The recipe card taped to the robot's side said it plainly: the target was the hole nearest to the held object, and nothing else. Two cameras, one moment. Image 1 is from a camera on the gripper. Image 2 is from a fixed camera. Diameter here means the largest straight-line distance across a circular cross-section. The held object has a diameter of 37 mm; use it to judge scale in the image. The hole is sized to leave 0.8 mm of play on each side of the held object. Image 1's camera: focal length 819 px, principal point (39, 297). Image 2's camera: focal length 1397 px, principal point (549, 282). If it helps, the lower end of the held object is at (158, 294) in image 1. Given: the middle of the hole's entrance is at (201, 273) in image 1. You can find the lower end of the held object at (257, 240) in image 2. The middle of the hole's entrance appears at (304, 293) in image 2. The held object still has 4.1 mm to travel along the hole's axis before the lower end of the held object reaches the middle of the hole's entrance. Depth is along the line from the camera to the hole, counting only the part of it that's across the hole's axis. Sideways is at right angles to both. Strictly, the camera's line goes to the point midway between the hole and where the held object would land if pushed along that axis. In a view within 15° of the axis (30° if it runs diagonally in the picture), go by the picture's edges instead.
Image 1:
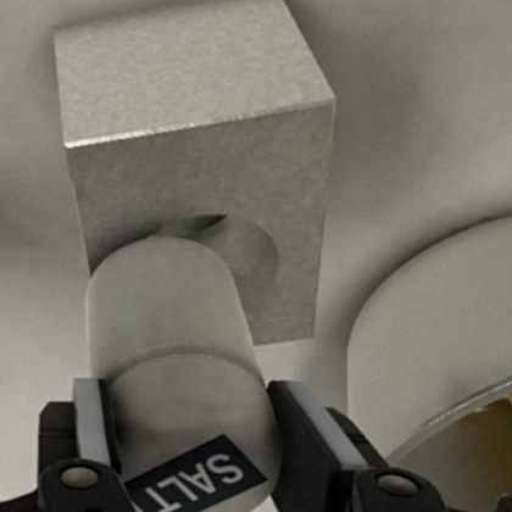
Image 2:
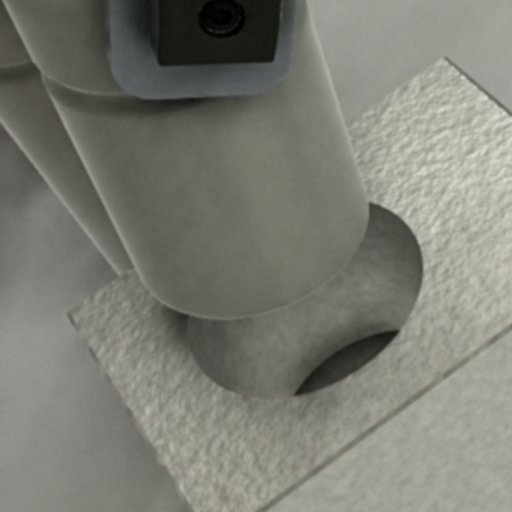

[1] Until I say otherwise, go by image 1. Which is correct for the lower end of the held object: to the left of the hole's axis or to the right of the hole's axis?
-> Left
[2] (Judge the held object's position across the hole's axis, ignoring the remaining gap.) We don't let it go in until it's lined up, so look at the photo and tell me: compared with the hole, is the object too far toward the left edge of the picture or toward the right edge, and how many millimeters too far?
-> Toward the left edge, 11.4 mm
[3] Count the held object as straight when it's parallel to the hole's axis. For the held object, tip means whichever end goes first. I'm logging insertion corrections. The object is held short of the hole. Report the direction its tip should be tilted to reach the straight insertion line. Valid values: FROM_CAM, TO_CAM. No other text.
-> TO_CAM
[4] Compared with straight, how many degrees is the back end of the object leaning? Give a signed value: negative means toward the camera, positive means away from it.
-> -8°
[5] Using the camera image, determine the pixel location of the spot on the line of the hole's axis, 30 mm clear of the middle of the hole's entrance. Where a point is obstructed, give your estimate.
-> (224, 365)
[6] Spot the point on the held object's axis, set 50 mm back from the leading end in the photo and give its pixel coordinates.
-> (184, 443)
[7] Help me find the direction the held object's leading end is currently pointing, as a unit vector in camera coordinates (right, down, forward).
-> [0.01, -0.61, 0.79]
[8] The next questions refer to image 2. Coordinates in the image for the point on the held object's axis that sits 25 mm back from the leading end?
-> (207, 116)
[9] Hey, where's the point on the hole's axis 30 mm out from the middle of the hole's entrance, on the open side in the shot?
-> (222, 161)
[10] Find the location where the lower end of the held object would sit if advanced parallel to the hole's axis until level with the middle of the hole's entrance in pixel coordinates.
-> (267, 256)
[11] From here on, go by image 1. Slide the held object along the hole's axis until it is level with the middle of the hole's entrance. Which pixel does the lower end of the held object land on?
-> (156, 282)
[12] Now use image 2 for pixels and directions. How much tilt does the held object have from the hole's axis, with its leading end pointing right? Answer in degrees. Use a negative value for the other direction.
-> -8
